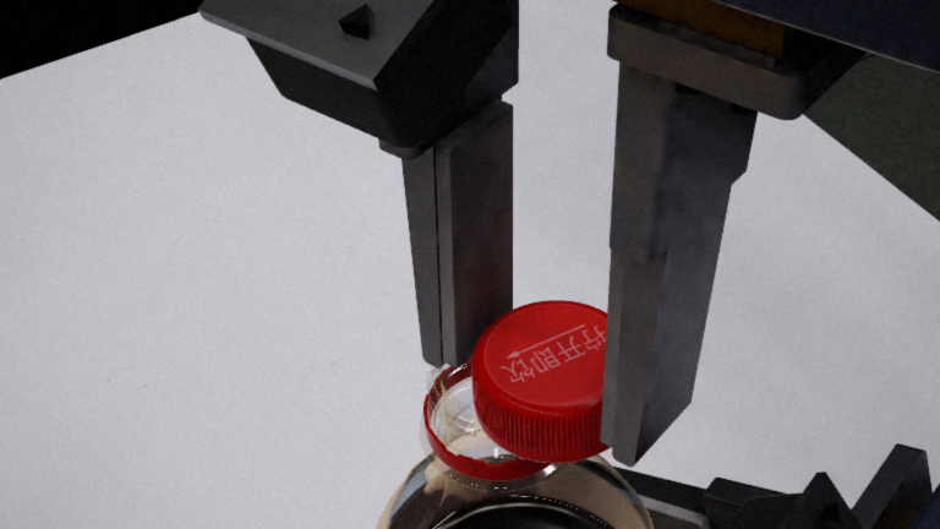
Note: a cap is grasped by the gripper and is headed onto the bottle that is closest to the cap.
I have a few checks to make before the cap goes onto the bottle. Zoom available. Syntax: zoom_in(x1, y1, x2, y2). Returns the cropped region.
zoom_in(310, 39, 800, 529)
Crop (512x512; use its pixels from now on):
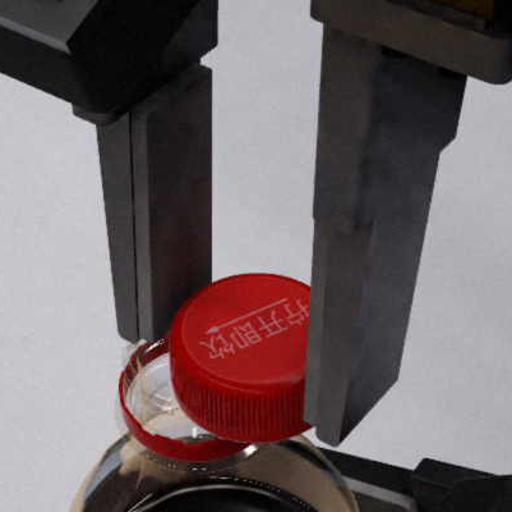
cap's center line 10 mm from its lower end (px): (255, 338)
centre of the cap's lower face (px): (257, 378)
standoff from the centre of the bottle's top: 5 mm
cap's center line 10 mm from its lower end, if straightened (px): (255, 338)
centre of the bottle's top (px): (194, 341)
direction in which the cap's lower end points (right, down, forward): [0.06, 0.74, 0.67]
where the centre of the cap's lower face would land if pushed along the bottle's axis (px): (258, 397)

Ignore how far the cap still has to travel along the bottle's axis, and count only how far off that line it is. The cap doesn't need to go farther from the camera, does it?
Yes, it does.

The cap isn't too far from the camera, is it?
No, it isn't.
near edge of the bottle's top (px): (197, 393)

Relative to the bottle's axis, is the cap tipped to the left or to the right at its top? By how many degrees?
right, 1°
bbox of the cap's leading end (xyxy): [172, 317, 343, 445]
